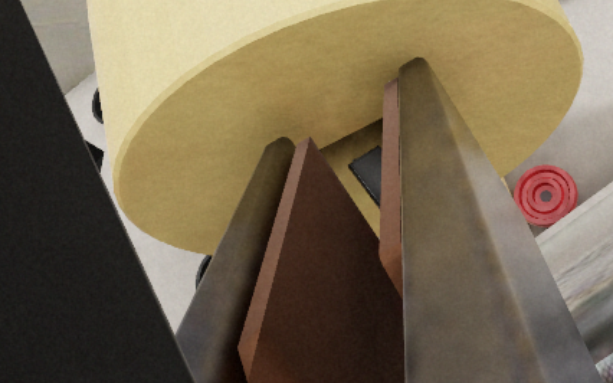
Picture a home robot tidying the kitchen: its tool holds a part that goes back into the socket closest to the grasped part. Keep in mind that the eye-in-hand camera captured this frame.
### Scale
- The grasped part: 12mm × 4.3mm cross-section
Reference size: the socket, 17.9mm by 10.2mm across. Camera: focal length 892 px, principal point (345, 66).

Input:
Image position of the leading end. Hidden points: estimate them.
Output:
(384, 146)
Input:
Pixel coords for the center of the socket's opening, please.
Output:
(358, 149)
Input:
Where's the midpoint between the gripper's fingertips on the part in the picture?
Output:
(394, 186)
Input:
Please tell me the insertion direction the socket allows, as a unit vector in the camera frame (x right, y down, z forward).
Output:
[-0.27, -0.80, 0.54]
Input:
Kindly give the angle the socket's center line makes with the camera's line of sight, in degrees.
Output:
62°
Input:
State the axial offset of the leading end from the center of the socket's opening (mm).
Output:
3.1 mm
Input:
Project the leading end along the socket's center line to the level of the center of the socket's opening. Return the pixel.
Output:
(378, 128)
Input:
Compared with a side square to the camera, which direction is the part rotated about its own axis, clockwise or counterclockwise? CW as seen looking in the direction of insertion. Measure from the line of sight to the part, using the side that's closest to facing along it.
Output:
clockwise
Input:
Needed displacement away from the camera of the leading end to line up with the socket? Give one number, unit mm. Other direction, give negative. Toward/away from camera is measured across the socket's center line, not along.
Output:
4.2
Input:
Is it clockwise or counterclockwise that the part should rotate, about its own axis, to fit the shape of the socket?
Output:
counterclockwise
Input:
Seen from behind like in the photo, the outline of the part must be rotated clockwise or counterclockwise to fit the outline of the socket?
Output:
counterclockwise
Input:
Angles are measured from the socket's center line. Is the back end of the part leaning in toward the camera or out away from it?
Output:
away
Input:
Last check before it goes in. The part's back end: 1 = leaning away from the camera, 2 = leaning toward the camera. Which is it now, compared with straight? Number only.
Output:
1
